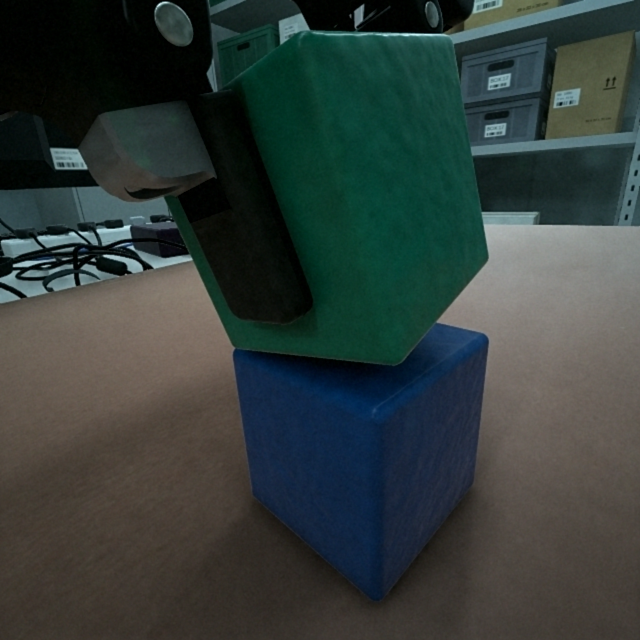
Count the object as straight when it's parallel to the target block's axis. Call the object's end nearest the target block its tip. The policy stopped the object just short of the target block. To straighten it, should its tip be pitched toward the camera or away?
Its tip should be pitched toward the camera.
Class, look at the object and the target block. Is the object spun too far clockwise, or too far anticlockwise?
anticlockwise
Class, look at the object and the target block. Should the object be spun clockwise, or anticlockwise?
clockwise
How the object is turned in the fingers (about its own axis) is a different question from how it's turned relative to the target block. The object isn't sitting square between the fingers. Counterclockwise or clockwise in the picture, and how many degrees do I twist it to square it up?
Clockwise, 6°
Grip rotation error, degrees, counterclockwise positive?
+6°
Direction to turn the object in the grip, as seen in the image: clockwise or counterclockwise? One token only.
clockwise
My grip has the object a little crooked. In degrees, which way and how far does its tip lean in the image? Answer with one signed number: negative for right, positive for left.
-15°
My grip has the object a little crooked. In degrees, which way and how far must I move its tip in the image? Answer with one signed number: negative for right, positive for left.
15°
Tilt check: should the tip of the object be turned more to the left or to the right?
left
